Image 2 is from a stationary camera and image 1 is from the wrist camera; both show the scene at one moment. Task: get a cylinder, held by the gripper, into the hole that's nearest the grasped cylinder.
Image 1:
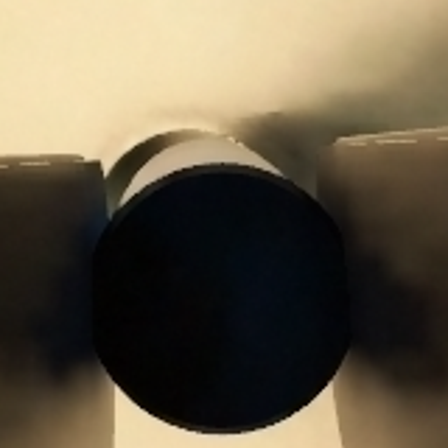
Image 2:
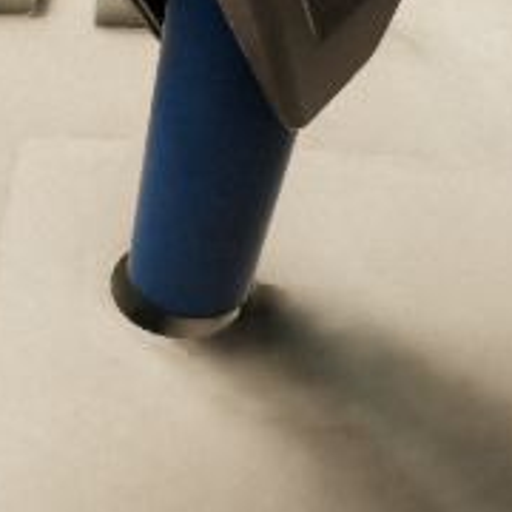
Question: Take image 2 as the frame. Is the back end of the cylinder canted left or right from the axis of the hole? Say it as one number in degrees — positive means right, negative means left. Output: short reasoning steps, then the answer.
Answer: Leading end at [188, 276]
30 mm back along its center line: [237, 59]
If it were straight, that would be at [218, 67]
The difference has a component of 18.5 px right
At about 10.26 px/mm, that's 18.5 / 10.26 = 1.8 mm
Its back end leans asin(1.8 / 30) = 3° that way, so its leading end points left
Final answer: 3

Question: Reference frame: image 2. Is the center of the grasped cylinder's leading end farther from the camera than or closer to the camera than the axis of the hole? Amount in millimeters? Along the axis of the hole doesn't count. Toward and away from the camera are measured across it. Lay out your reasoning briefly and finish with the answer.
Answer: Leading end at [188, 276], hole at [177, 284]
Gap along the axis ≈ 2.7 mm
Pushed straight in, it lands at [186, 291]
Its miss has a component of 5.4 px closer to the camera
Scale that way ≈ 5.79 px/mm
Offset = 5.4 / 5.79 = 0.9 mm
Final answer: Closer, 0.9 mm

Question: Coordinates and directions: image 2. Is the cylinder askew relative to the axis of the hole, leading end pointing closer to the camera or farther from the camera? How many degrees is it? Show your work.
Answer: If it were straight, the cylinder would be seen about 43° from end-on
It's seen about 48° from end-on
Its back end leans 48 - 43 = 5° farther from the camera, so its leading end points closer to the camera
Final answer: Closer, 5°

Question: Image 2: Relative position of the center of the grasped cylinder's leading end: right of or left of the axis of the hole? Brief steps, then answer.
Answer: Leading end at [188, 276], hole at [177, 284]
Gap along the axis ≈ 2.7 mm
Pushed straight in, it lands at [186, 291]
Its miss has a component of 9.7 px right
Scale that way ≈ 7.8 px/mm
Offset = 9.7 / 7.8 = 1.2 mm
Final answer: Right

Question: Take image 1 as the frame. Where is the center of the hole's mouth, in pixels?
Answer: [189, 224]

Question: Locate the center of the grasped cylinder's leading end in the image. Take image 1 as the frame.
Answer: [207, 226]

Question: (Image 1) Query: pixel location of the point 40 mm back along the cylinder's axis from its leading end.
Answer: [218, 281]

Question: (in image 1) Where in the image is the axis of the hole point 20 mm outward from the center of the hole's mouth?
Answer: [195, 271]

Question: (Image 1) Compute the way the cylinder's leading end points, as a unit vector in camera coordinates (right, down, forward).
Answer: [0.00, -0.03, 1.00]

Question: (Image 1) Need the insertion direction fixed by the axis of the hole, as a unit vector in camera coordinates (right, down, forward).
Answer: [-0.01, -0.12, 0.99]

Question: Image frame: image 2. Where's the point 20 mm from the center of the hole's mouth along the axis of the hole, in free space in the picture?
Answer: [193, 161]

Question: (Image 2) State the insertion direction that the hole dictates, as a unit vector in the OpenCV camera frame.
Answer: [-0.09, 0.62, 0.78]

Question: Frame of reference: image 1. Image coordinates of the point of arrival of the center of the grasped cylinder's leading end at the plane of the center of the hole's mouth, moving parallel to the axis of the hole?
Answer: [206, 221]
